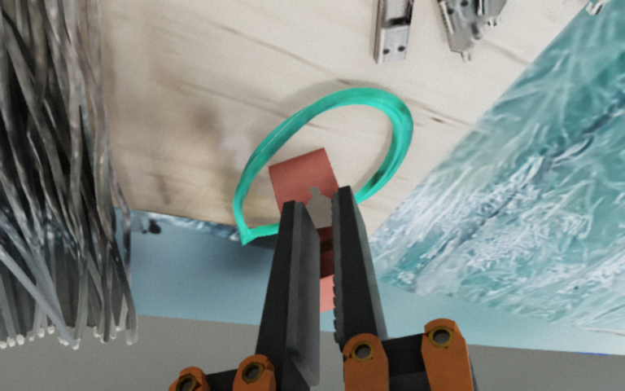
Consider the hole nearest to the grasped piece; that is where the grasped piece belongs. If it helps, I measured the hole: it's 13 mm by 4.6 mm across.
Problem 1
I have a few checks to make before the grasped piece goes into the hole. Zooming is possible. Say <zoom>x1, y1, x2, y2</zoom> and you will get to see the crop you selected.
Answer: <zoom>280, 180, 380, 280</zoom>
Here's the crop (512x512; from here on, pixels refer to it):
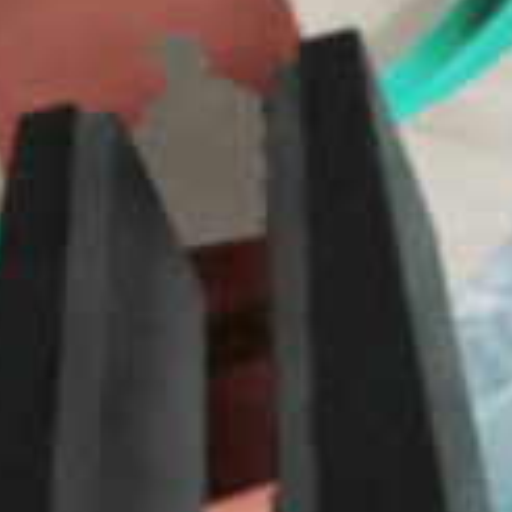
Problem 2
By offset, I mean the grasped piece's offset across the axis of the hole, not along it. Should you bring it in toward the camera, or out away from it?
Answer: Out away from it
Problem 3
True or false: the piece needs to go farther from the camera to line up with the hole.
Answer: True
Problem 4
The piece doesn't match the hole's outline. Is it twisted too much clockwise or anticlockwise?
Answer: clockwise
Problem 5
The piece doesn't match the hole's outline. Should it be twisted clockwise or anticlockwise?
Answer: anticlockwise
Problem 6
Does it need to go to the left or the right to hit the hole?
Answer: left
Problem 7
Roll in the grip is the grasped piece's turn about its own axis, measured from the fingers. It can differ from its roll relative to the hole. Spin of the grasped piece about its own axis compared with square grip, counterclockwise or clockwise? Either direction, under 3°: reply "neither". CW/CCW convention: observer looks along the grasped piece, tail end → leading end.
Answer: clockwise
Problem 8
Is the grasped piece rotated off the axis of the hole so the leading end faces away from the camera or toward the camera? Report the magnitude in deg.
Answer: toward, 18°
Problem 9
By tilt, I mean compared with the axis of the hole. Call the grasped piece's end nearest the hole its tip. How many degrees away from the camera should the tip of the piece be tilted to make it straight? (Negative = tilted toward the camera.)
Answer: 18°
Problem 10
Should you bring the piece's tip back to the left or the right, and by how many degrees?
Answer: The left, 2°
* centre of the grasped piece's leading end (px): (251, 251)
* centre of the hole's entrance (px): (248, 331)
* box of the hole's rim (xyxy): [163, 281, 335, 382]
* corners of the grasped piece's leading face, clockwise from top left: (177, 248), (332, 219), (328, 254), (170, 282)
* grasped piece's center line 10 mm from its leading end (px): (207, 148)
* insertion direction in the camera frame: [0.22, 0.59, 0.78]
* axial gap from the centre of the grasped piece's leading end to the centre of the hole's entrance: 0.0132 m
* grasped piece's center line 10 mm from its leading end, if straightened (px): (224, 175)
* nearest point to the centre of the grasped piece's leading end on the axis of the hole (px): (214, 240)
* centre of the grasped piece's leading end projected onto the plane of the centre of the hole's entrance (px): (283, 342)
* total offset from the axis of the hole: 0.0030 m
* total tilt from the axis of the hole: 18°
